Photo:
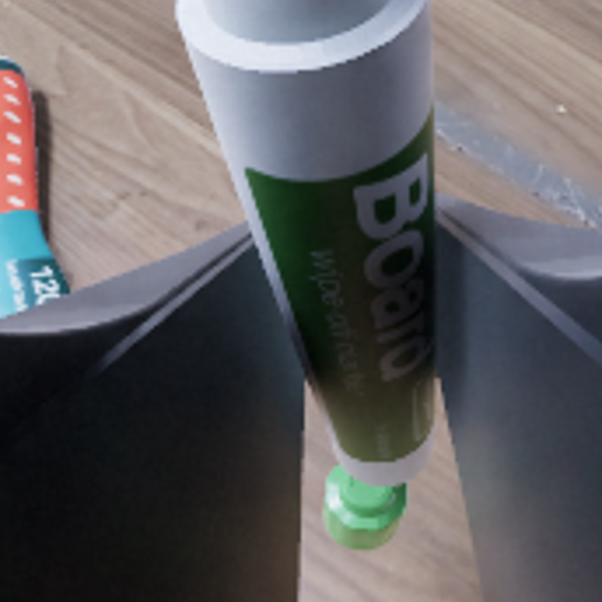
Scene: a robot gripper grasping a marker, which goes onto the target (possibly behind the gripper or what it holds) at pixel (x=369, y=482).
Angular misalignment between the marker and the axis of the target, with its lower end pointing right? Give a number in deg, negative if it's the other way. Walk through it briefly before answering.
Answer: Lower end at (384, 439)
50 mm back along its center line: (357, 292)
If it were straight, that would be at (417, 294)
The difference has a component of 59.0 px left
At about 8.92 px/mm, that's 59.0 / 8.92 = 6.6 mm
Its top leans asin(6.6 / 50) = 8° that way, so its lower end points right
Answer: 8
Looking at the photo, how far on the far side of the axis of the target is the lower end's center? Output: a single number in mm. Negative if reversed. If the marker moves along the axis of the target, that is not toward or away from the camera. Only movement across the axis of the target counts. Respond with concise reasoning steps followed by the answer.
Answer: Lower end at (384, 439), target at (369, 482)
Gap along the axis ≈ 20.5 mm
Pushed straight on, it lands at (376, 473)
Its miss has a component of 10.1 px away from the camera
Scale that way ≈ 4.91 px/mm
Offset = 10.1 / 4.91 = 2.1 mm
Answer: 2.1
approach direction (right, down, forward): [-0.04, 0.55, 0.84]
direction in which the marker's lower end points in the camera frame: [0.10, 0.55, 0.83]
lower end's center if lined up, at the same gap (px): (376, 449)
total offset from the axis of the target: 2.3 mm
